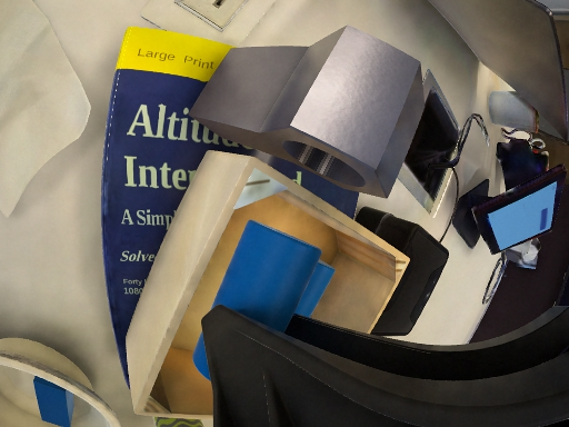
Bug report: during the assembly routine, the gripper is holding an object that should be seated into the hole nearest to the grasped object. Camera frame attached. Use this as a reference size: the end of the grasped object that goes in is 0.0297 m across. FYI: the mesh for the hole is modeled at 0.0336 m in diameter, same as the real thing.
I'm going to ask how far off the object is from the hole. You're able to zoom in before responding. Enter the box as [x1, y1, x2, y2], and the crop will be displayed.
[190, 60, 430, 300]
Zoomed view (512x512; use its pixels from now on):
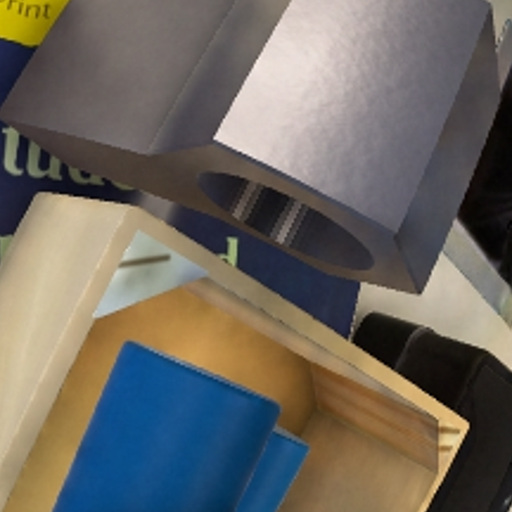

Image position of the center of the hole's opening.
(283, 223)

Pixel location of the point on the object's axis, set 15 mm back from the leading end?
(170, 451)

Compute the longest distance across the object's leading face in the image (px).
172

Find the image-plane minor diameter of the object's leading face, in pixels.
5

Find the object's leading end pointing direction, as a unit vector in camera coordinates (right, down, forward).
[0.39, -0.92, 0.04]

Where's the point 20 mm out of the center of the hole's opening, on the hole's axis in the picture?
(230, 328)

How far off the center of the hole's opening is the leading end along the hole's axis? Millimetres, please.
28.3 mm

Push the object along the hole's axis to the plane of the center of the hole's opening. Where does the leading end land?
(279, 224)

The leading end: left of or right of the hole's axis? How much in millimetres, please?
0.6 mm left

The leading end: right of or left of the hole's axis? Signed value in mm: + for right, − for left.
-0.6

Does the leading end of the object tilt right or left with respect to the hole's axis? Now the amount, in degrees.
4° left

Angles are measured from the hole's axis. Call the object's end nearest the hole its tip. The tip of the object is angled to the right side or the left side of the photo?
It is angled to the left side.

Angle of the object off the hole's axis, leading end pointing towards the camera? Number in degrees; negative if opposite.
-2
